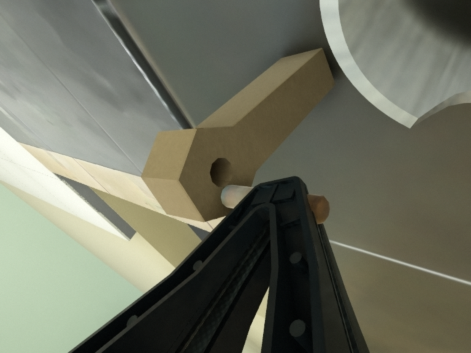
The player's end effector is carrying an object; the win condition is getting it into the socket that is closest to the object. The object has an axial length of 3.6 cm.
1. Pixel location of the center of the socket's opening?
[221, 172]
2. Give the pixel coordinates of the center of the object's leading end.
[228, 195]
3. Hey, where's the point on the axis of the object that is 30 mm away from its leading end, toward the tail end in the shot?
[302, 207]
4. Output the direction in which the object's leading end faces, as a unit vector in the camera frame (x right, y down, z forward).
[-0.66, -0.06, 0.75]
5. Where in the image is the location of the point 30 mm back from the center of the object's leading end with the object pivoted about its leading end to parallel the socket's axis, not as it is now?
[303, 205]
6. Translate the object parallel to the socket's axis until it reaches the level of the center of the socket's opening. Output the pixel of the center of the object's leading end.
[227, 195]
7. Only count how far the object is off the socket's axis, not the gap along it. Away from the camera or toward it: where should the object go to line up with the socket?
Toward it
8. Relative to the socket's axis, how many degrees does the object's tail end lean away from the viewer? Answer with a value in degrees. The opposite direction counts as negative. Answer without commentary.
0
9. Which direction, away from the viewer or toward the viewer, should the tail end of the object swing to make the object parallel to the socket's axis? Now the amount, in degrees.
0°
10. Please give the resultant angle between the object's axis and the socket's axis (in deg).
1°
